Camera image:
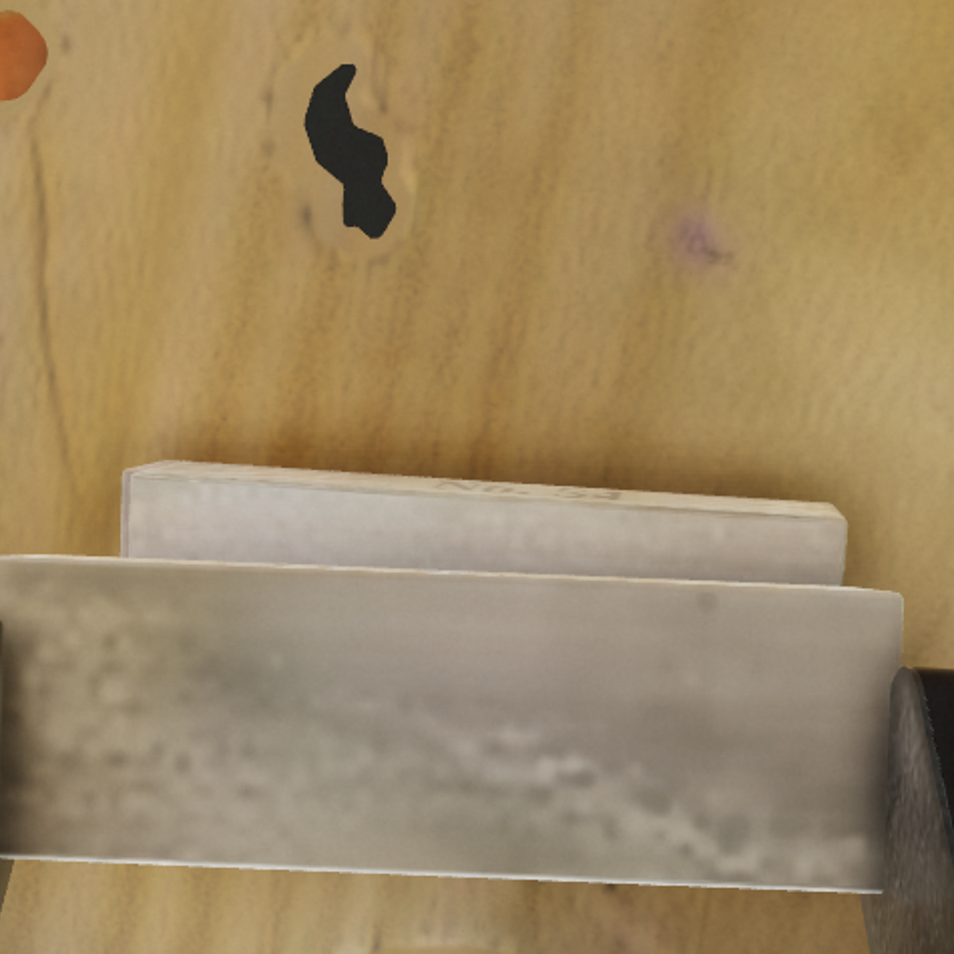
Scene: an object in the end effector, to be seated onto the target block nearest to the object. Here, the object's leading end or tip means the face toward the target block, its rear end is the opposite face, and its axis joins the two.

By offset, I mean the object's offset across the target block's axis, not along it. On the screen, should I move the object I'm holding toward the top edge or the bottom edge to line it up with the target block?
top
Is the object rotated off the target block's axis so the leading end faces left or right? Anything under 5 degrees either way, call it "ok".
Left
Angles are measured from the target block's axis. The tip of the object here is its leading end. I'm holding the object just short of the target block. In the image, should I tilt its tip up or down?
Up
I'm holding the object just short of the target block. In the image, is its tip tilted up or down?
Down
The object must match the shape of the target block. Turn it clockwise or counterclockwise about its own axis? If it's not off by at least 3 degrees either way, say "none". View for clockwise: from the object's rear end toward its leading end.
none
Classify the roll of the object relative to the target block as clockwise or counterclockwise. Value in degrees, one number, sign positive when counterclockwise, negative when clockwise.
1.0
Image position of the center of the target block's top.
(466, 611)
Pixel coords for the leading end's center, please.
(438, 704)
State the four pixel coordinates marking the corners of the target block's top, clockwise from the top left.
(125, 468), (852, 515), (833, 766), (120, 698)
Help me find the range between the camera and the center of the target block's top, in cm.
14.9 cm
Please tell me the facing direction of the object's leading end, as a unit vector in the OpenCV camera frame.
[0.00, 0.05, 1.00]
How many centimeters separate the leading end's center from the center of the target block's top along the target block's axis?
Unclear when looking along the axis: probably 1.60 to 3.20 cm. A side view would settle it.
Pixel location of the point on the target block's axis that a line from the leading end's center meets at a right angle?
(435, 648)
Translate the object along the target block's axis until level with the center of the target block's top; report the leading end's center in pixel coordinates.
(468, 661)
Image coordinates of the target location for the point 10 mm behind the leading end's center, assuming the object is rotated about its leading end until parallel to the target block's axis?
(417, 733)
